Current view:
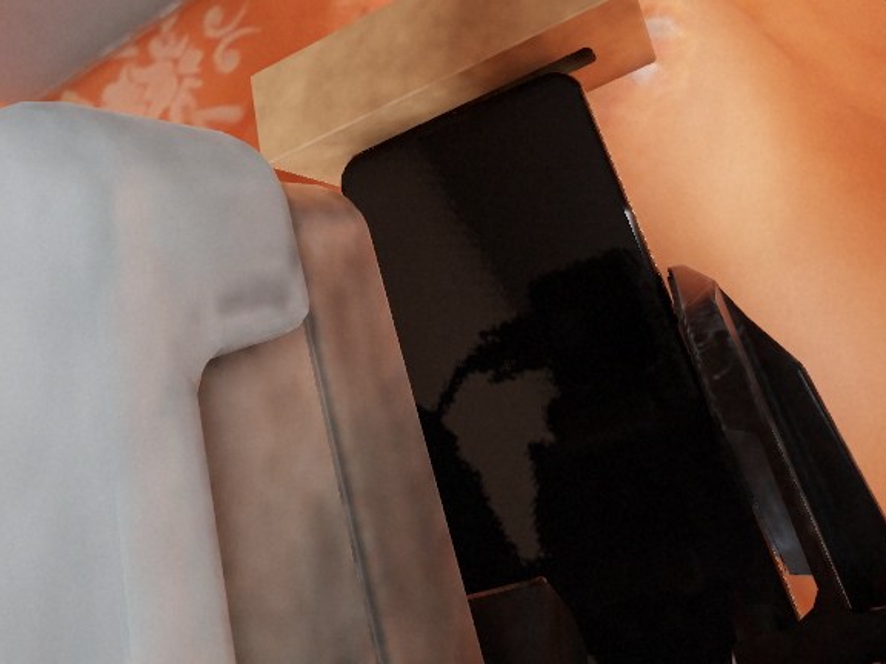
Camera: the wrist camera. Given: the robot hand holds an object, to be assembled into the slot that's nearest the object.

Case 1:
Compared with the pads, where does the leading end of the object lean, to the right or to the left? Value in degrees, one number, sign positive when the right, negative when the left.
0

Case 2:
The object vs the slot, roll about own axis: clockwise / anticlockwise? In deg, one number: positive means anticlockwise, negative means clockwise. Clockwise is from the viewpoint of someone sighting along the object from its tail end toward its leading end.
-1

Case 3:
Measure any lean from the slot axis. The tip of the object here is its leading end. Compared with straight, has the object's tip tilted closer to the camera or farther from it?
Closer to the camera.

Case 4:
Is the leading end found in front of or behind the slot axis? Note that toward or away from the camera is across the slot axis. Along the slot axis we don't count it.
in front
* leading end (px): [452, 116]
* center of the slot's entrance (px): [470, 110]
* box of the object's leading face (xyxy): [343, 64, 565, 162]
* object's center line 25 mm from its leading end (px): [478, 203]
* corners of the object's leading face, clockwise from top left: [343, 158], [558, 64], [565, 74], [358, 162]
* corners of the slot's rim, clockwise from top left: [347, 158], [589, 44], [598, 60], [368, 166]
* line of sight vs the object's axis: 69°
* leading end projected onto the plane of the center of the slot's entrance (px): [451, 113]
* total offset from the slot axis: 5.9 mm
